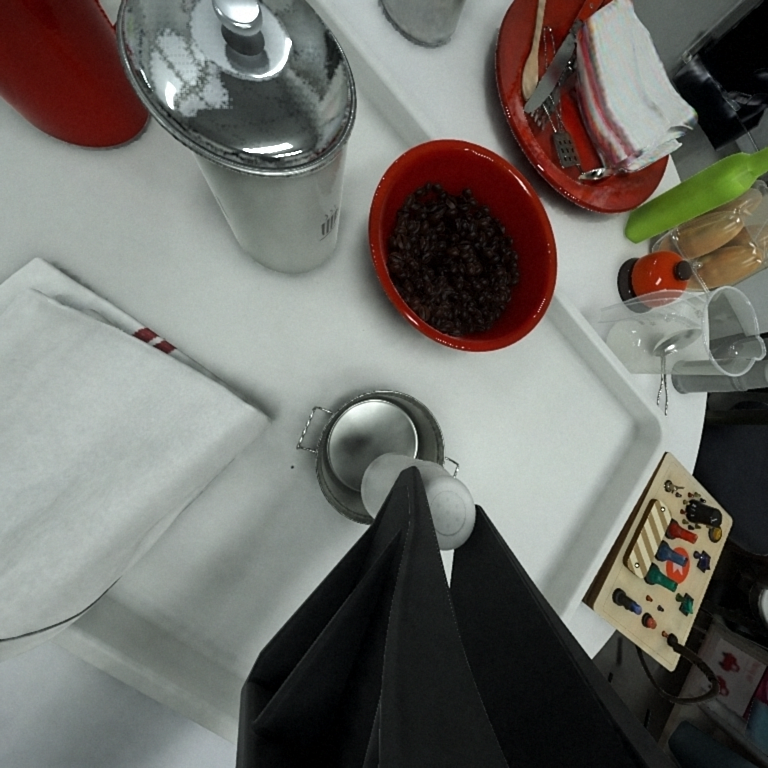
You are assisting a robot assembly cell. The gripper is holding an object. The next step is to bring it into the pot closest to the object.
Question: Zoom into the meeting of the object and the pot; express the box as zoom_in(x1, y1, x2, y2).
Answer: zoom_in(230, 340, 520, 630)
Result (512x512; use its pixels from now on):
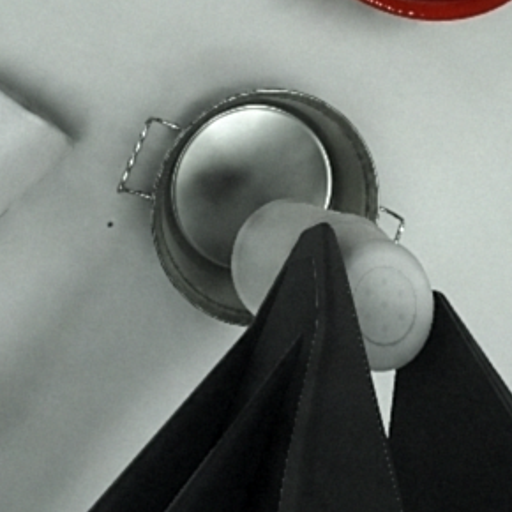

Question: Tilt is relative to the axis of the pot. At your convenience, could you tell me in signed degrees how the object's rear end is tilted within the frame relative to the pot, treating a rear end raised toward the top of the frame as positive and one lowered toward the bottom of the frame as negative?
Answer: +12°

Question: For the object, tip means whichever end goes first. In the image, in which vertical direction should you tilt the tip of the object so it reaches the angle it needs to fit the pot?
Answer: Up

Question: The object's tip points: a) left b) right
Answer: a

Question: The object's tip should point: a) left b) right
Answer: b

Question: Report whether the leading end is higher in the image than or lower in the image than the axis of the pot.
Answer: lower

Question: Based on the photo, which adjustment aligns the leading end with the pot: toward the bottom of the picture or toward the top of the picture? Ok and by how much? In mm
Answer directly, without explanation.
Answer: up, 16.1 mm

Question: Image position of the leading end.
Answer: (289, 259)

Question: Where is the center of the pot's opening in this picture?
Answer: (273, 206)

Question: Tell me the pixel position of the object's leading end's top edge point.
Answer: (285, 198)

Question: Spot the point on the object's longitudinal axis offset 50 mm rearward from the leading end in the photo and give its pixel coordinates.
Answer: (348, 287)

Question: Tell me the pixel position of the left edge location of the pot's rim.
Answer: (154, 214)

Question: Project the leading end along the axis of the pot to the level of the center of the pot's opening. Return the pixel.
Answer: (278, 245)

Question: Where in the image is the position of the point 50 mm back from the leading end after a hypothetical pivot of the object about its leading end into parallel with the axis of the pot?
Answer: (342, 330)

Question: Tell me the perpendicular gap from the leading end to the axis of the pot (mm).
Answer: 16.3 mm
